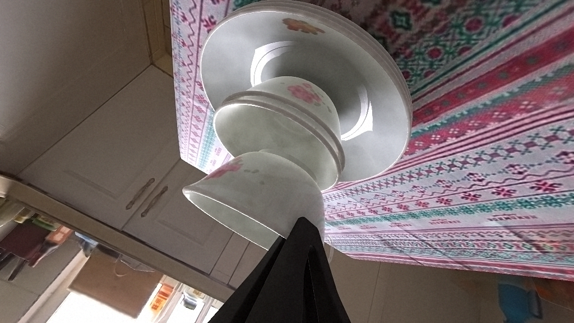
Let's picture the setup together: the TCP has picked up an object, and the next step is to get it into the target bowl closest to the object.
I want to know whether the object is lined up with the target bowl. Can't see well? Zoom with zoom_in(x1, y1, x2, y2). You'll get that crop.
zoom_in(150, 20, 420, 290)
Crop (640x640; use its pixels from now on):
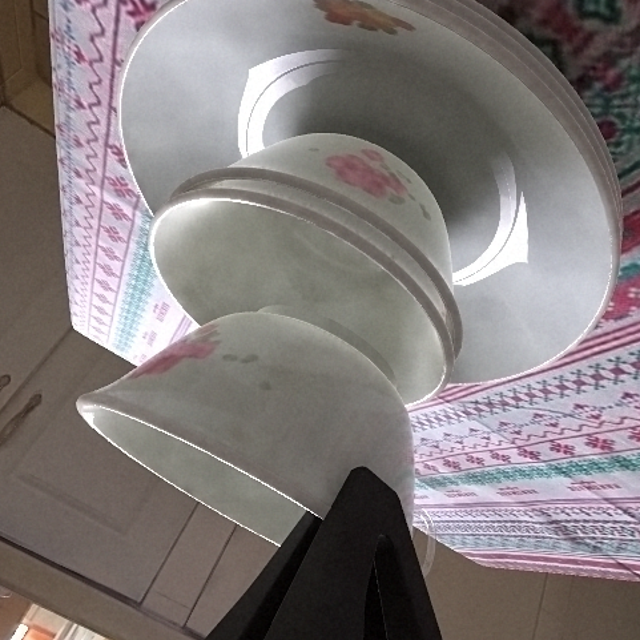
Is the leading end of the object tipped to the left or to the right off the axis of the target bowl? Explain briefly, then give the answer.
Leading end at [322, 357]
50 mm back along its center line: [247, 492]
If it were straight, that would be at [254, 495]
The difference has a component of 7.3 px to the left
At about 3.4 px/mm, that's 7.3 / 3.4 = 2.1 mm
Its rear end leans asin(2.1 / 50) = 2° that way, so its leading end points to the right
=> right
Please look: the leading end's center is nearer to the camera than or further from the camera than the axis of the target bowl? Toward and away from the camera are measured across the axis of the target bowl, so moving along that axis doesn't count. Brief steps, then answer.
Leading end at [322, 357], target bowl at [291, 322]
Gap along the axis ≈ 4.1 mm
Pushed straight in, it lands at [327, 347]
Its miss has a component of 6.2 px further from the camera
Scale that way ≈ 1.36 px/mm
Offset = 6.2 / 1.36 = 4.6 mm
=> further
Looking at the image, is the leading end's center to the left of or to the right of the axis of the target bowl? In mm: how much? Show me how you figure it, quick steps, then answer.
Leading end at [322, 357], target bowl at [291, 322]
Gap along the axis ≈ 4.1 mm
Pushed straight in, it lands at [327, 347]
Its miss has a component of 43.8 px to the right
Scale that way ≈ 2.97 px/mm
Offset = 43.8 / 2.97 = 14.7 mm
=> 14.7 mm right
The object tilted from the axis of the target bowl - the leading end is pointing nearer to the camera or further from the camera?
nearer
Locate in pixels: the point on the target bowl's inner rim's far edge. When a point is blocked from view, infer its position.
[269, 374]
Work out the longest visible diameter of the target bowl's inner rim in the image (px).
315
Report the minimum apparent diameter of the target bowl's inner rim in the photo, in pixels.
151
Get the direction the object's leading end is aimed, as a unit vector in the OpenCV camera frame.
[0.44, -0.78, 0.45]
